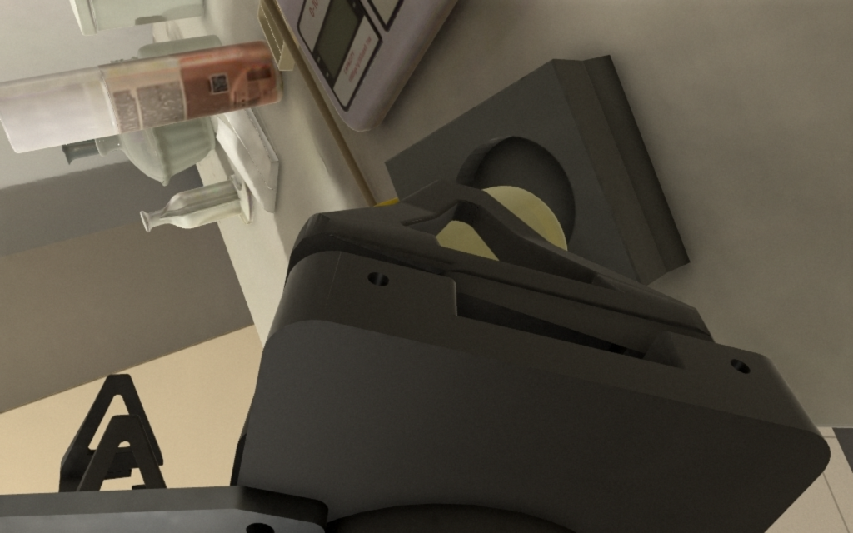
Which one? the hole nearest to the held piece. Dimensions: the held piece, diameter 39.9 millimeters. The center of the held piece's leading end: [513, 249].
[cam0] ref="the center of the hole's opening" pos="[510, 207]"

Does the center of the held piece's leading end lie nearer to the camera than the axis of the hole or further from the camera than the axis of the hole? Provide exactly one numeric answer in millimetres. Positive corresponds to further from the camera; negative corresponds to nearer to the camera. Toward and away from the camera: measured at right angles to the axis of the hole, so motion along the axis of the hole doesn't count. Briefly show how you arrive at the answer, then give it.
Leading end at [513, 249], hole at [510, 207]
Gap along the axis ≈ 6.0 mm
Pushed straight in, it lands at [523, 246]
Its miss has a component of 0.9 px nearer to the camera
Scale that way ≈ 2.72 px/mm
Offset = 0.9 / 2.72 = 0.3 mm
Answer: -0.3

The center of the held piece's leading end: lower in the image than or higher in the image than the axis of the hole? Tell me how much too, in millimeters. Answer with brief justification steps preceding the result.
Leading end at [513, 249], hole at [510, 207]
Gap along the axis ≈ 6.0 mm
Pushed straight in, it lands at [523, 246]
Its miss has a component of 40.3 px toward the bottom of the picture
Scale that way ≈ 3.19 px/mm
Offset = 40.3 / 3.19 = 12.6 mm
Answer: 12.6 mm lower

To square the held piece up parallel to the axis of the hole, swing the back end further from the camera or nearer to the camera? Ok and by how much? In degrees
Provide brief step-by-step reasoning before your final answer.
If it were straight, the held piece would be seen about 34° from end-on
It's seen about 37° from end-on
Its back end leans 37 - 34 = 3° further from the camera, so its leading end points nearer to the camera
Answer: 3° nearer

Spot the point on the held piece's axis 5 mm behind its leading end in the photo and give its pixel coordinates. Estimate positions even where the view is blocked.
[503, 253]

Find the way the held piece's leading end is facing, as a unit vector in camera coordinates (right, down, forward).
[0.67, -0.23, 0.70]

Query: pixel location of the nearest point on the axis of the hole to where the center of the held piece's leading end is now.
[499, 210]
